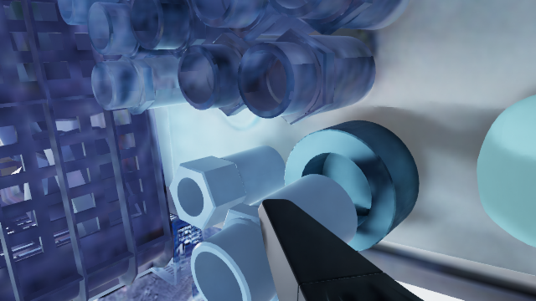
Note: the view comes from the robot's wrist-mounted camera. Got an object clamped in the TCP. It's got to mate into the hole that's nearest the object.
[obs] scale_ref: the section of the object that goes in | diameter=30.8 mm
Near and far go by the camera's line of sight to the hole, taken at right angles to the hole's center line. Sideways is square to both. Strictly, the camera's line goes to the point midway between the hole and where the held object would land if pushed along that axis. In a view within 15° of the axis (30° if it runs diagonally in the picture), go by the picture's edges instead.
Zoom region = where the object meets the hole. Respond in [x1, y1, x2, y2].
[140, 31, 410, 301]
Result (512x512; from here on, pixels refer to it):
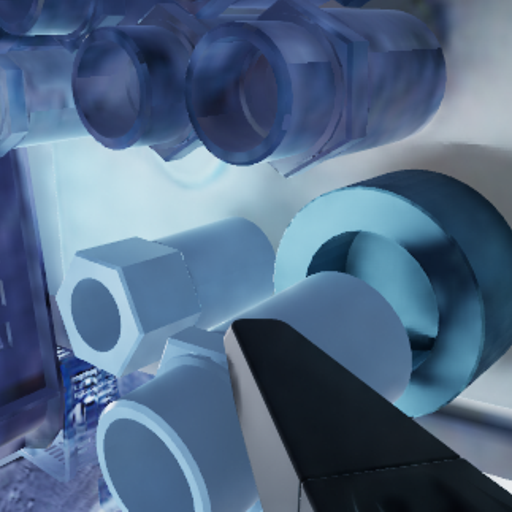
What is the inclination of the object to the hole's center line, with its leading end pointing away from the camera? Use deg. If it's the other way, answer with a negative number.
-3
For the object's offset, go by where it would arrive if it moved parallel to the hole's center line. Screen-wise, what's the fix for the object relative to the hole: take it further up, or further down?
Take it further up on the screen.
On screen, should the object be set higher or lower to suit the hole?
higher
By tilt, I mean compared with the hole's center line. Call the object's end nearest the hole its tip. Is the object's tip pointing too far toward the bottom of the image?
No
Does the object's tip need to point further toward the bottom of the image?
Yes
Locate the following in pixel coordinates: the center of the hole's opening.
x=367, y=305
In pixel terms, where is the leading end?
x=346, y=340
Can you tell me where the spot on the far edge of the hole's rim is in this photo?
x=317, y=335
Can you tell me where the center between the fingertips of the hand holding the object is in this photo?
x=215, y=386
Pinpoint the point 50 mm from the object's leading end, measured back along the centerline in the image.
x=173, y=461
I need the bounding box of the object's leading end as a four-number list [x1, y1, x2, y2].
[287, 270, 413, 408]
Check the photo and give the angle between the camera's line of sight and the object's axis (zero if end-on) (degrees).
42 degrees
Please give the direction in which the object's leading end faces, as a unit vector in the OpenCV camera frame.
[0.65, -0.27, 0.70]
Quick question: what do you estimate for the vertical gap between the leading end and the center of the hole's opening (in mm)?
12.0 mm
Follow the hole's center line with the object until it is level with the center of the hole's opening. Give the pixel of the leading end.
x=376, y=322
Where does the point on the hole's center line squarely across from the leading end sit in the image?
x=337, y=322
